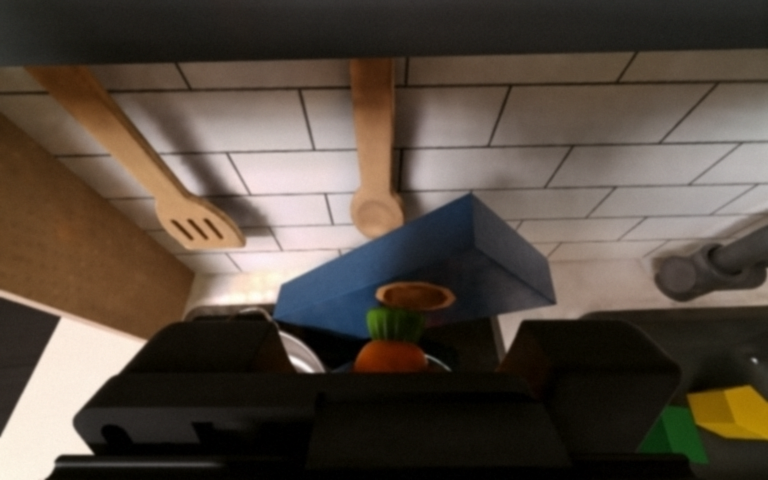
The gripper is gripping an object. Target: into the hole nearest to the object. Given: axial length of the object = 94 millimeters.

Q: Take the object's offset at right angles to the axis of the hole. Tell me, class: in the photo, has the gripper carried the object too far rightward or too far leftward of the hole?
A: It has carried it too far leftward.
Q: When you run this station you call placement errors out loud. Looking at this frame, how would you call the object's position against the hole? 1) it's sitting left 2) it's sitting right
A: 1
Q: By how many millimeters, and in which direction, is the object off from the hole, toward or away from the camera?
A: 4.0 mm away from the camera
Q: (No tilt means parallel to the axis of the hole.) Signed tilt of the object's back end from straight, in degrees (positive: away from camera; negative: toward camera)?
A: +5.3°
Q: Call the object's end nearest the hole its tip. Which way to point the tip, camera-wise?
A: Away from the camera.
